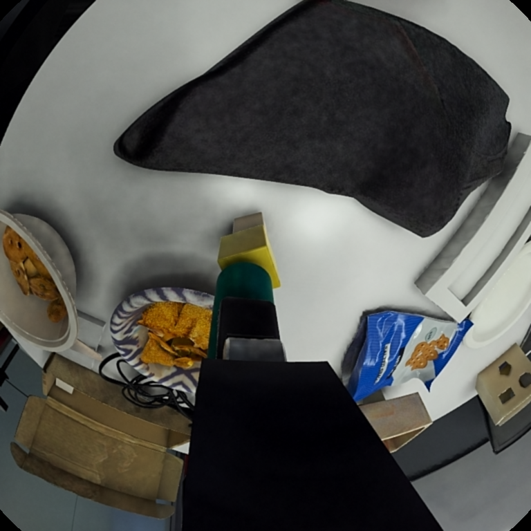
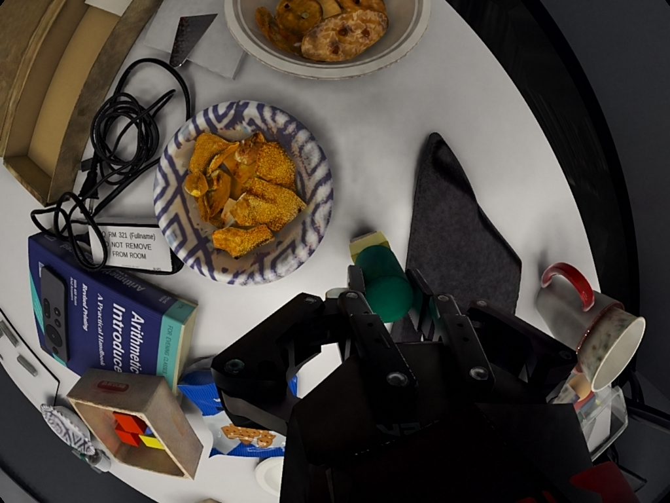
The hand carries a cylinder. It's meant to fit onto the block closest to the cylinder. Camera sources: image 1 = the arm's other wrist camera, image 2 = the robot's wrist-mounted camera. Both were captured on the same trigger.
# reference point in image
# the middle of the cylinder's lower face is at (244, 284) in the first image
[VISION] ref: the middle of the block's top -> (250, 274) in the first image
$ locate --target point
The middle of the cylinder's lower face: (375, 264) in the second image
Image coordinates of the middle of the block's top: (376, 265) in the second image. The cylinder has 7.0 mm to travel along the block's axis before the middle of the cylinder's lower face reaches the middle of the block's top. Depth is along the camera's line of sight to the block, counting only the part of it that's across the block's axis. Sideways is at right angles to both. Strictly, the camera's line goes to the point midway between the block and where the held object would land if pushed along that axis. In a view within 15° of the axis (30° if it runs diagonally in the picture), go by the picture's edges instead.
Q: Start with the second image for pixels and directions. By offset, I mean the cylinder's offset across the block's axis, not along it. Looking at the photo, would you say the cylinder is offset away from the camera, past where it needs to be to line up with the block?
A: No
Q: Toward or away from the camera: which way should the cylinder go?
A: Away from the camera
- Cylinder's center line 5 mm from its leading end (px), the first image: (244, 290)
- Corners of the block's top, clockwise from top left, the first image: (216, 260), (268, 245), (281, 287), (234, 299)
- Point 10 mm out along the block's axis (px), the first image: (250, 285)
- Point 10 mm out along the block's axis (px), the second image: (378, 270)
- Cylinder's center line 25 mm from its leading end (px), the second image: (380, 279)
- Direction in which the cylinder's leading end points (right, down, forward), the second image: [0.01, -0.33, 0.94]
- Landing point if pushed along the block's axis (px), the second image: (374, 261)
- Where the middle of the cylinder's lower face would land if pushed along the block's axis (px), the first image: (244, 276)
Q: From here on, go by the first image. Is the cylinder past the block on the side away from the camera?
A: Yes
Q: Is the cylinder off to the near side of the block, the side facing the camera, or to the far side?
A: far
